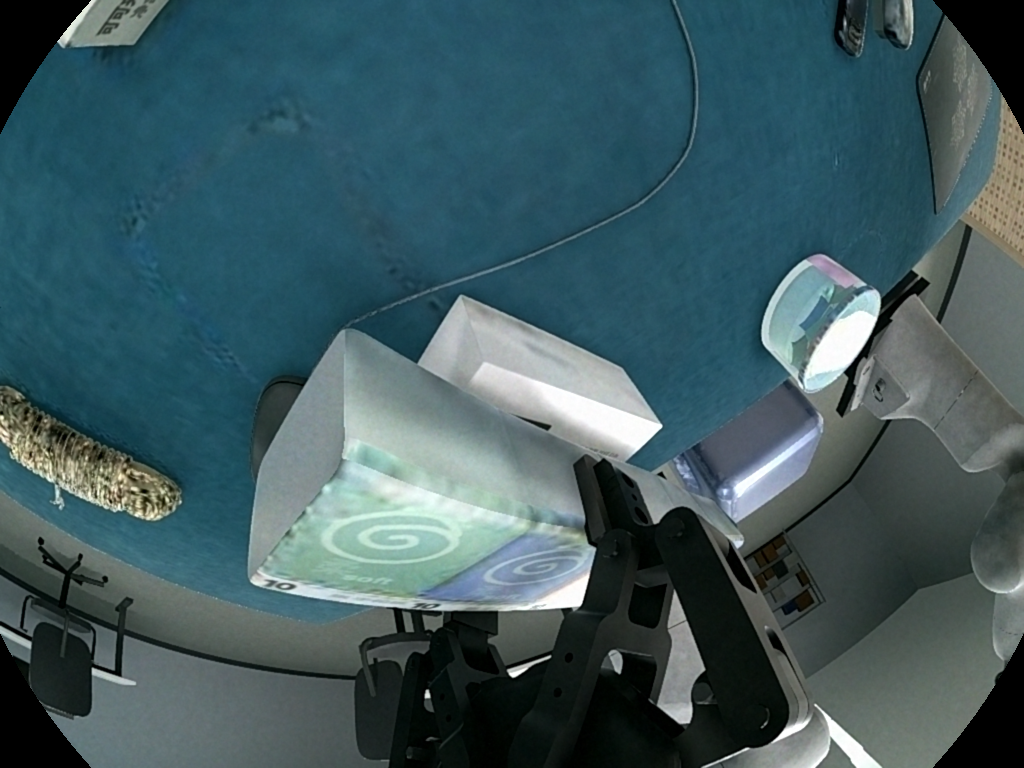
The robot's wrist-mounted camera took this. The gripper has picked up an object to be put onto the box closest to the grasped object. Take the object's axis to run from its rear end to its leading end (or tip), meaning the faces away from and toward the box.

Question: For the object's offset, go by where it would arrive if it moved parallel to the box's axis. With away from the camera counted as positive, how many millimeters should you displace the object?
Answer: -12.9 mm
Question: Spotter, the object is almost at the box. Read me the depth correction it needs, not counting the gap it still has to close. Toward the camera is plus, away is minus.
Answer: +12.9 mm
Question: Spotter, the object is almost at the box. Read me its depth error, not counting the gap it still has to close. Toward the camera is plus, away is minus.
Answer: -12.9 mm
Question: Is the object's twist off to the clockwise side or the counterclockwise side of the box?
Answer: clockwise
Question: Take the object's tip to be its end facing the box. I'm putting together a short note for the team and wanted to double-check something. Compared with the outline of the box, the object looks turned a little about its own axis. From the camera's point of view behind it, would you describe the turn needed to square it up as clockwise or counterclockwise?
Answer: Counterclockwise
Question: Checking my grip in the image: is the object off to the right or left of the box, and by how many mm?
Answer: Left, 4.4 mm
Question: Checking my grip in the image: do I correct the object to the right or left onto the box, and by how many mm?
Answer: Right, 4.4 mm
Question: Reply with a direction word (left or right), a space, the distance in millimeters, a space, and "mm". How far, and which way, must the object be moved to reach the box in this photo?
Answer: right 4.4 mm
